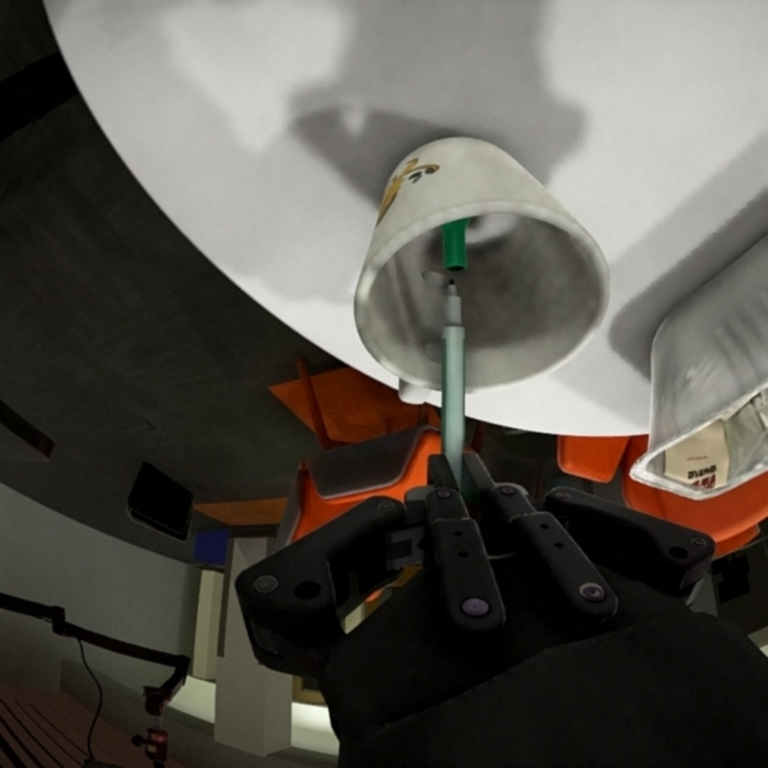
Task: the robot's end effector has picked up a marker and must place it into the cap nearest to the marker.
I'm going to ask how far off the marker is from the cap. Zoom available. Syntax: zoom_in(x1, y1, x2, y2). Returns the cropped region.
zoom_in(380, 230, 510, 360)
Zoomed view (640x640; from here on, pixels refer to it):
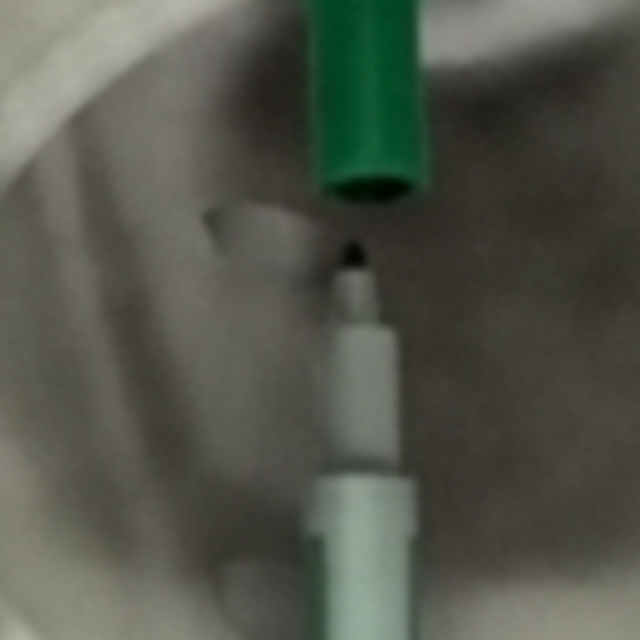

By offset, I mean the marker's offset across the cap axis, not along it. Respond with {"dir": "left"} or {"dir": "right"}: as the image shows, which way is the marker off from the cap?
{"dir": "left"}

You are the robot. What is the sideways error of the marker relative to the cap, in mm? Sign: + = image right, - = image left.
-2 mm

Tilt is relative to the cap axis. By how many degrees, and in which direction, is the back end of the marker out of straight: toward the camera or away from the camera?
4°, away from the camera

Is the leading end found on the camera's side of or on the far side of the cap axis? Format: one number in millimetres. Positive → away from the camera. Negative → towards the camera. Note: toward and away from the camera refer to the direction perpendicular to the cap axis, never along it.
-4
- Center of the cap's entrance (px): (372, 189)
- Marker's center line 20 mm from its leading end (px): (358, 464)
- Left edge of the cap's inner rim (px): (332, 190)
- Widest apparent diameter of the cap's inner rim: 79 px
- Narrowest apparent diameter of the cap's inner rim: 26 px
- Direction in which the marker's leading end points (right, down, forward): [0.00, -1.00, -0.03]
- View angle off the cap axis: 70°

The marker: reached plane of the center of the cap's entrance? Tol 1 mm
No
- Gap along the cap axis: 6 mm
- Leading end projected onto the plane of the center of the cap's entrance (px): (350, 176)
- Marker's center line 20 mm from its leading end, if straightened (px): (361, 461)
